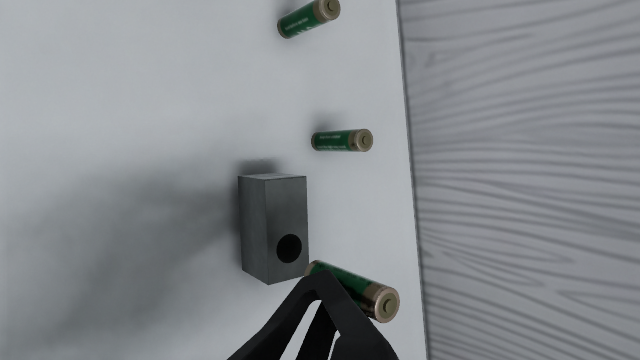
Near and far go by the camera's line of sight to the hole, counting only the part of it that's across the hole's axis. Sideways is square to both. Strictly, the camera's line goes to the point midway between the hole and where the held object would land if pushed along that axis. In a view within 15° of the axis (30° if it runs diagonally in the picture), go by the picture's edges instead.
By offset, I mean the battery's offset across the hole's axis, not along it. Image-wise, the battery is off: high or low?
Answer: Low

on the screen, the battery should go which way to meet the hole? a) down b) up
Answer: b

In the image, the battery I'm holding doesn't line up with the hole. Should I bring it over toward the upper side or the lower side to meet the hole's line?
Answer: upper

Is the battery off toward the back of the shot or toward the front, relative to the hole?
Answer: Toward the front
